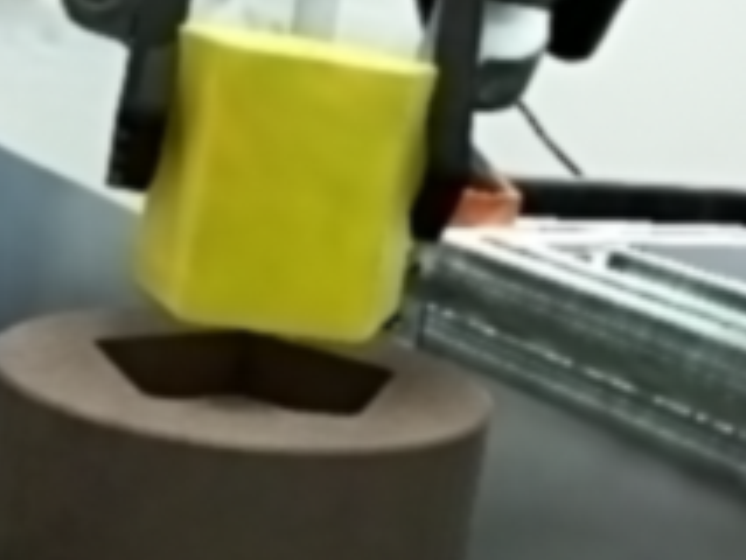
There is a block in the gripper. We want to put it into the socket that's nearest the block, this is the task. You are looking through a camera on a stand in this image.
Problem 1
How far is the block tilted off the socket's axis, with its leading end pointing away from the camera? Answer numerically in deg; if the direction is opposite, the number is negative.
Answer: 0
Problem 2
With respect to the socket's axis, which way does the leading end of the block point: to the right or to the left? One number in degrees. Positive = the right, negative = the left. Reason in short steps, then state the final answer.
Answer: Leading end at [268, 305]
30 mm back along its center line: [301, 110]
If it were straight, that would be at [298, 110]
The difference has a component of 3.3 px to the right
At about 6.83 px/mm, that's 3.3 / 6.83 = 0.5 mm
Its rear end leans asin(0.5 / 30) = 1° that way, so its leading end points to the left
Answer: -1
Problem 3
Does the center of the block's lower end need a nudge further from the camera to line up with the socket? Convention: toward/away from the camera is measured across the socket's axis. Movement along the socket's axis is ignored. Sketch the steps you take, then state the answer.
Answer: Leading end at [268, 305], socket at [249, 368]
Gap along the axis ≈ 9.1 mm
Pushed straight in, it lands at [259, 363]
Its miss has a component of 6.3 px further from the camera
Scale that way ≈ 1.75 px/mm
Offset = 6.3 / 1.75 = 3.6 mm
Answer: No
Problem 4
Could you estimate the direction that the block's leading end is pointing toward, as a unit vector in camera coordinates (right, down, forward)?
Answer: [-0.18, 0.98, 0.09]
